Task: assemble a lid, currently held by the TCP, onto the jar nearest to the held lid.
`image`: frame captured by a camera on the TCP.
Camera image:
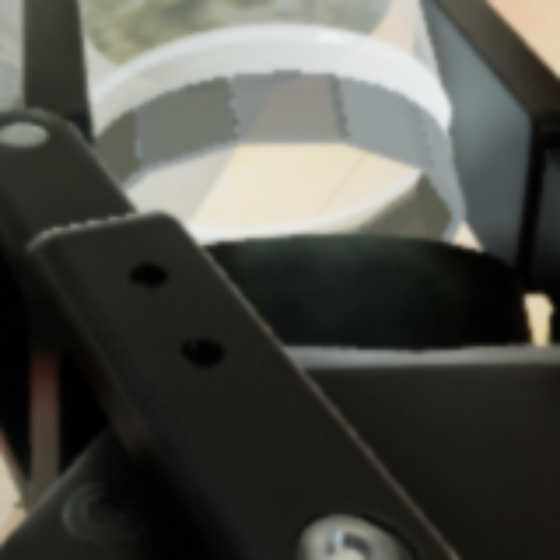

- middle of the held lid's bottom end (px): [284, 299]
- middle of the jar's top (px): [268, 238]
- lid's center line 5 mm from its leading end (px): [290, 346]
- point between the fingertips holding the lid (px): [239, 50]
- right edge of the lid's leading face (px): [520, 284]
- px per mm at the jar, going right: 8.7
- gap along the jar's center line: 8 mm
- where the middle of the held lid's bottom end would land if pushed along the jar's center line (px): [274, 235]

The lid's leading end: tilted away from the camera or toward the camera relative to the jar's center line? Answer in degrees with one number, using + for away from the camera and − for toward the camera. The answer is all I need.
-12

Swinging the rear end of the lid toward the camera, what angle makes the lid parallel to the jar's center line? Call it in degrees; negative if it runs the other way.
+12

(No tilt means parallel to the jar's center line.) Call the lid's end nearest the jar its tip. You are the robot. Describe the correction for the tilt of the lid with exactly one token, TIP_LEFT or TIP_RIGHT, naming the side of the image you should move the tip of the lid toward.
TIP_LEFT

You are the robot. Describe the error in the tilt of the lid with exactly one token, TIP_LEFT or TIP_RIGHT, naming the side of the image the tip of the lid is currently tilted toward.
TIP_RIGHT

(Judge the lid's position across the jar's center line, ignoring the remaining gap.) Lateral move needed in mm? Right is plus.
-1 mm

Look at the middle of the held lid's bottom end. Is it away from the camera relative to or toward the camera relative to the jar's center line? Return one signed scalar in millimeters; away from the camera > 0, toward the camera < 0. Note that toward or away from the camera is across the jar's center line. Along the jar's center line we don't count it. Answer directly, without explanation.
-1
